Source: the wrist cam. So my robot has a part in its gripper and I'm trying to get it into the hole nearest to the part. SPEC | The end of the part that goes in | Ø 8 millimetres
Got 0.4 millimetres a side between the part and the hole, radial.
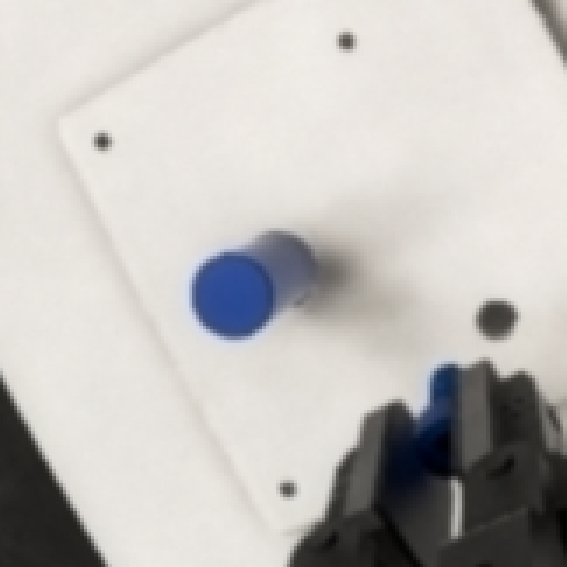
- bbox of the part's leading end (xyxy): [431, 362, 471, 399]

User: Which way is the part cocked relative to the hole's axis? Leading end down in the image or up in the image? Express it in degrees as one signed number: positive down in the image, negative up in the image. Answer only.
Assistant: -12

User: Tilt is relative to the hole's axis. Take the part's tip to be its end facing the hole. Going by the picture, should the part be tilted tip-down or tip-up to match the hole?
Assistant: tip-down
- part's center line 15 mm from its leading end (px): (451, 415)
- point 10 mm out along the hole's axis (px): (496, 328)
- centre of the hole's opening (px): (497, 320)
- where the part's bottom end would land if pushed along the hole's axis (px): (458, 355)

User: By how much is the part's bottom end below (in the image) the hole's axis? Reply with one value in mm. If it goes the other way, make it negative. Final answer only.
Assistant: 8

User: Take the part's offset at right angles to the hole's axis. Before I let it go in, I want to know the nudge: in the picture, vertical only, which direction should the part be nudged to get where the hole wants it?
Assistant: Up

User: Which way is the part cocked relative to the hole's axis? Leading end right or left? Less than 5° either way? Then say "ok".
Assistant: ok
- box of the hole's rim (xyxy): [477, 300, 518, 339]

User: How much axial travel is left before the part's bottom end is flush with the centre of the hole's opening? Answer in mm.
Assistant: Can't tell exactly from nearly end-on: roughly 21 to 46 mm. A look from the side would help.
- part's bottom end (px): (451, 381)
